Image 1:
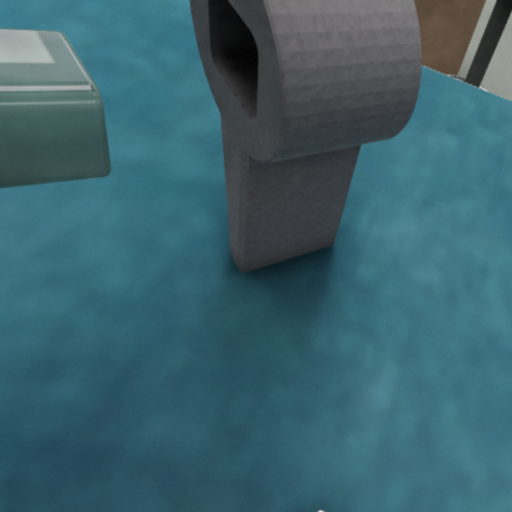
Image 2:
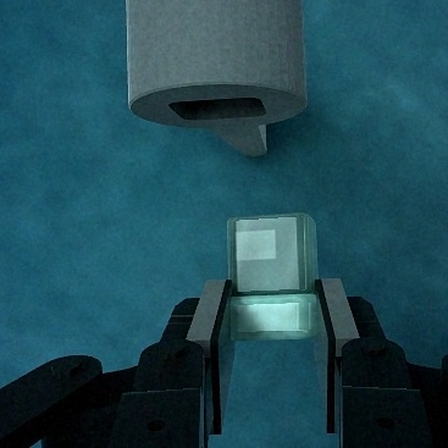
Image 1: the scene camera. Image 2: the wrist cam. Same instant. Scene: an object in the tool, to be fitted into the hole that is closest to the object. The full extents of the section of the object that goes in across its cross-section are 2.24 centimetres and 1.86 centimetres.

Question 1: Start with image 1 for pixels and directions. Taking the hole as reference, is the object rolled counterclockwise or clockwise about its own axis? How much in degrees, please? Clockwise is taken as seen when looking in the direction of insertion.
Counterclockwise, 5°
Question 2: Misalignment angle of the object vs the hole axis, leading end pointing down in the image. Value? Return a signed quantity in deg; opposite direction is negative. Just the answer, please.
+5
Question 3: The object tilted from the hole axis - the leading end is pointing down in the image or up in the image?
Down
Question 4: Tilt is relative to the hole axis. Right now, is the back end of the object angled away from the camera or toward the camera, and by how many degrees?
Toward the camera, 3 degrees
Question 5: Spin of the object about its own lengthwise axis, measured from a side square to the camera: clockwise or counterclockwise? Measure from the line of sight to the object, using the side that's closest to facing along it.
Clockwise
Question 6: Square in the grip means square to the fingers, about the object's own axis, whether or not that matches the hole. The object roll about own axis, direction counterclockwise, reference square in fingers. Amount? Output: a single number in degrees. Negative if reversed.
+11
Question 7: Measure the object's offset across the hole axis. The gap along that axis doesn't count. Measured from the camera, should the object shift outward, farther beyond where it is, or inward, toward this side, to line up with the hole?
Outward
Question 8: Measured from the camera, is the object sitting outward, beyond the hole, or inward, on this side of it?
Inward
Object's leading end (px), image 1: (88, 105)
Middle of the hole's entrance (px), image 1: (232, 52)
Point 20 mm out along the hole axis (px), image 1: (134, 58)
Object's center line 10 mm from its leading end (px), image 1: (18, 107)
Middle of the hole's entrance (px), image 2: (219, 109)
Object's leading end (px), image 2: (272, 219)
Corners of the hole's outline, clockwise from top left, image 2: (164, 102), (259, 96), (268, 115), (184, 120)
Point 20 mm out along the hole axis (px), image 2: (221, 179)
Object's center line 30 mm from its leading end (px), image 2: (276, 330)
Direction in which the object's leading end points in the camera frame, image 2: [-0.04, -0.98, 0.19]
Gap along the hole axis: 32.0 mm
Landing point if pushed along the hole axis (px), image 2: (267, 105)
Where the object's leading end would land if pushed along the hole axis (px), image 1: (260, 87)
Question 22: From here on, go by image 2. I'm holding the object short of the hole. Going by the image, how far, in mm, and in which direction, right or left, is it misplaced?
13.7 mm, right
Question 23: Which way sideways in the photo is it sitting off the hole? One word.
right
